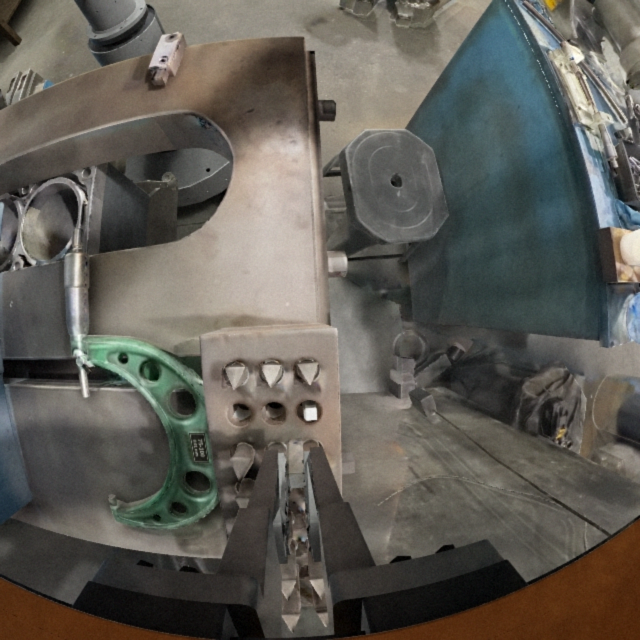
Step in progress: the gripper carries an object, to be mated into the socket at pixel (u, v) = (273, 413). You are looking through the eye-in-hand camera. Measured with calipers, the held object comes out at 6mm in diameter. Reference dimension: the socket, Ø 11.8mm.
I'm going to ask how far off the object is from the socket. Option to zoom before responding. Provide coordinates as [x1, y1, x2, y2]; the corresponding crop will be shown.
[230, 380, 360, 510]
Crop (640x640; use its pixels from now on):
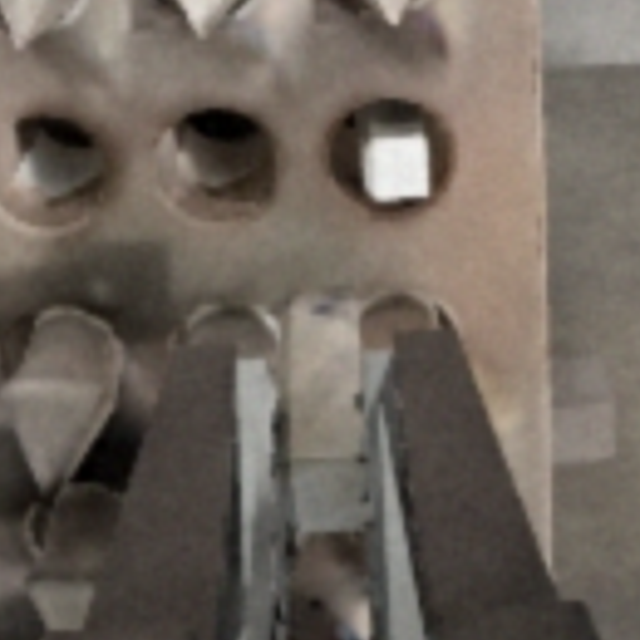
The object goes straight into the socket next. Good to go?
No. Swing the object's tail end 2° closer to the camera, pivoting on its leading end. Move the object 10 mm left and 3 mm closer to the camera. Then push it straight in.
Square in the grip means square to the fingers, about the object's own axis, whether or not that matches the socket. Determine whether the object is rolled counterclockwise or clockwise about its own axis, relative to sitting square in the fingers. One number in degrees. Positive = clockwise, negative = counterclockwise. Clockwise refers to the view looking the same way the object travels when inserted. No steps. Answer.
-1
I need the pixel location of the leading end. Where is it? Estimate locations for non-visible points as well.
[320, 322]
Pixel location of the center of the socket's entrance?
[215, 167]
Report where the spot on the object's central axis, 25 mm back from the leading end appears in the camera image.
[324, 482]
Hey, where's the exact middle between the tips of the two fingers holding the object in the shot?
[324, 441]
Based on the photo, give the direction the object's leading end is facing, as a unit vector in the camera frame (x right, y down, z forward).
[-0.08, -0.08, 0.99]
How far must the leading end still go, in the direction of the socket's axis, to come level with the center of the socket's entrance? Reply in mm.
29 mm
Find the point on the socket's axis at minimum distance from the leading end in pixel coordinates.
[200, 276]
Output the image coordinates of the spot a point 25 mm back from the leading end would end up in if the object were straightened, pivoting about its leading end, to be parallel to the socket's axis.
[328, 468]
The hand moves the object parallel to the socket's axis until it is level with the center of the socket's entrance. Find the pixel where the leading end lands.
[315, 206]
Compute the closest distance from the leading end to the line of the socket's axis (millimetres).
10 mm
